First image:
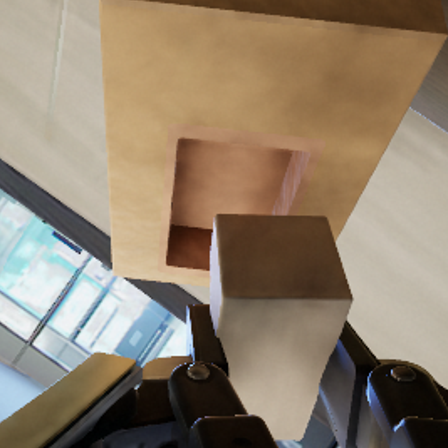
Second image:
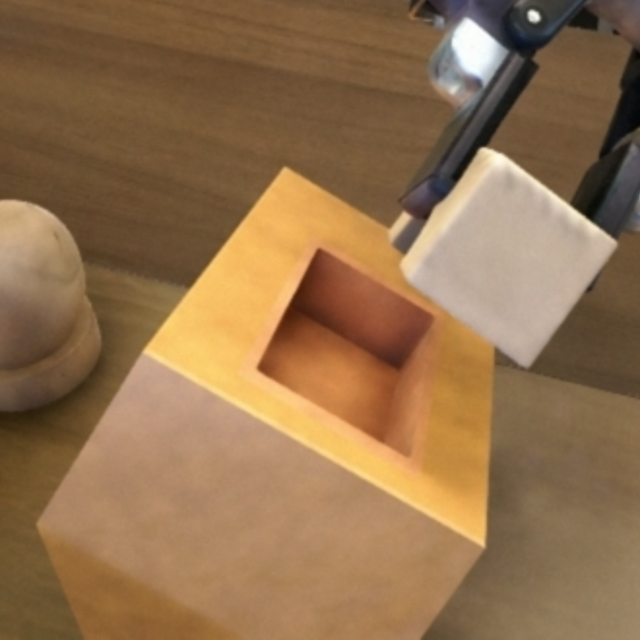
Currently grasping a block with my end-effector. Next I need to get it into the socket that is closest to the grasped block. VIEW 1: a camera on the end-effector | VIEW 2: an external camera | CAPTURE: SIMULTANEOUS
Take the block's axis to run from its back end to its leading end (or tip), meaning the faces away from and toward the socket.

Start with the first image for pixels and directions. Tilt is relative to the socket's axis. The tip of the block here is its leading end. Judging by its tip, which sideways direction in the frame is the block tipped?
Left

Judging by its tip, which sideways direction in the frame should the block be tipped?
Right

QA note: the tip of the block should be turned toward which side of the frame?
Right

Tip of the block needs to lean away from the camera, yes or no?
No

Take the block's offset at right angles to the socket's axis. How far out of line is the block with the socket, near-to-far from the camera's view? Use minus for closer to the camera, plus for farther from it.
+7.2 mm

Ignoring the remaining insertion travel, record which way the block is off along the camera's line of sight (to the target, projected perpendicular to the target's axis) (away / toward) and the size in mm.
Away, 7.2 mm

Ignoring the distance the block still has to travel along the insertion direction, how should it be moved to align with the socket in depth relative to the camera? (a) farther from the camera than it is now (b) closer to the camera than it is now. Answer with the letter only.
b

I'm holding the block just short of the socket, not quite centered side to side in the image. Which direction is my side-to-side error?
Rightward.

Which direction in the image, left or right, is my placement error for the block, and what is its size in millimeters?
Right, 9.1 mm

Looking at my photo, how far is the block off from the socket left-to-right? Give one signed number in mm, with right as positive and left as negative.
+9.1 mm
